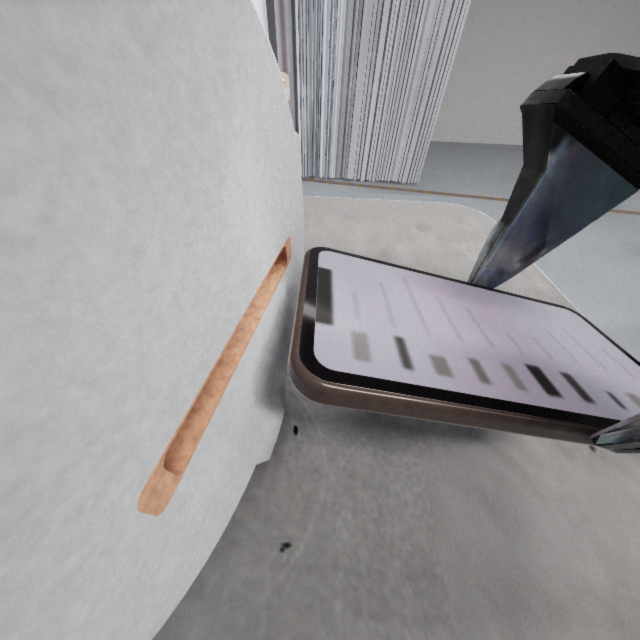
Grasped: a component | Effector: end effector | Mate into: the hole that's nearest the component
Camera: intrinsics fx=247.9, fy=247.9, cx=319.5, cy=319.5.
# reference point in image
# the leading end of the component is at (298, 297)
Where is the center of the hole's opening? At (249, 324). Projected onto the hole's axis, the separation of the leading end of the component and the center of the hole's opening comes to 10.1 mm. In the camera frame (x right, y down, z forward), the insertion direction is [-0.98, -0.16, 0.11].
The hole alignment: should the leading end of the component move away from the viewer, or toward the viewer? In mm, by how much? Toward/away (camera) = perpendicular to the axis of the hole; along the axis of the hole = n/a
Toward, 16.7 mm
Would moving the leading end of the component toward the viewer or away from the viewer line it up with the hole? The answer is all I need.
Toward
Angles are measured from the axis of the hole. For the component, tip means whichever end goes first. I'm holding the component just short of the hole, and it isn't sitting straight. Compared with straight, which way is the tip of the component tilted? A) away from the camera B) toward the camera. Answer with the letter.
B
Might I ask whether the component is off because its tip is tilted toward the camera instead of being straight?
Yes
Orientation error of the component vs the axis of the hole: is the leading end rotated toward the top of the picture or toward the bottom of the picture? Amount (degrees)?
Up, 2°
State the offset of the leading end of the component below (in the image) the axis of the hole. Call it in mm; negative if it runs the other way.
-11.5
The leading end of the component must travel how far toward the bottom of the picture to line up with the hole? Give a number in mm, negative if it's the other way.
11.5
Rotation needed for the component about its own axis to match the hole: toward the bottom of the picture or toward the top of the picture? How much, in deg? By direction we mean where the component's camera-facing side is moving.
Down, 7°
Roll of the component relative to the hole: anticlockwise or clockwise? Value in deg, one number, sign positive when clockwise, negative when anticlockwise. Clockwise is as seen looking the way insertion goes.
7
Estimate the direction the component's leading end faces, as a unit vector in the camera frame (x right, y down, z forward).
[-0.97, -0.20, -0.14]
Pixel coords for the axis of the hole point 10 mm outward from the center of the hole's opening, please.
(280, 329)
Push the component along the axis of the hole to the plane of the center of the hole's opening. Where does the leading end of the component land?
(271, 293)
